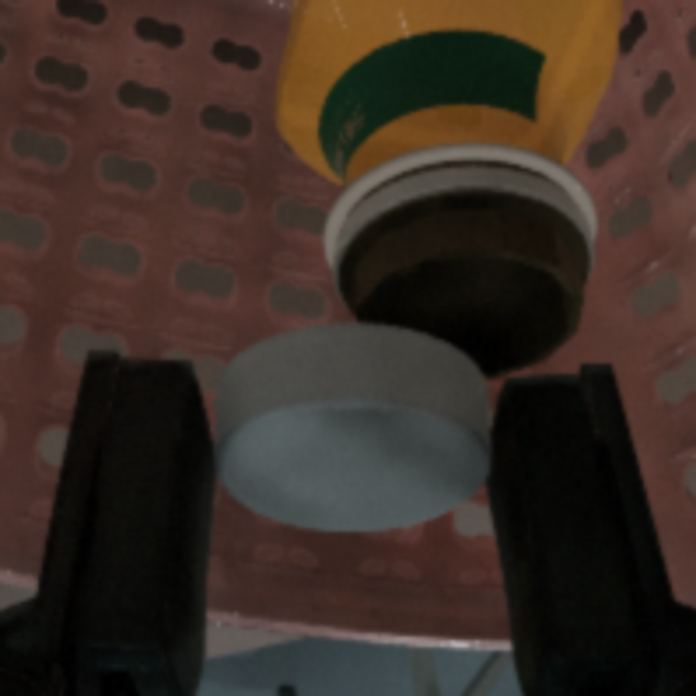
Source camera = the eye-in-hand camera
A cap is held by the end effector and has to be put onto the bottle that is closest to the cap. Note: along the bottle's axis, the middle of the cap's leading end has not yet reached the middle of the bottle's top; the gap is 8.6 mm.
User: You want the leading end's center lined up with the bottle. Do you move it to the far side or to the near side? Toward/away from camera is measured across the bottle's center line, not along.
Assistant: Near side
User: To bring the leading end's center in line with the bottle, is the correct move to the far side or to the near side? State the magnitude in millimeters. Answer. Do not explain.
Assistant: Near side, 6.2 mm
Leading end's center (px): (351, 400)
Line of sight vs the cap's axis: 58°
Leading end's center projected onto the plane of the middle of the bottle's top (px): (351, 351)
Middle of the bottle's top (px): (469, 322)
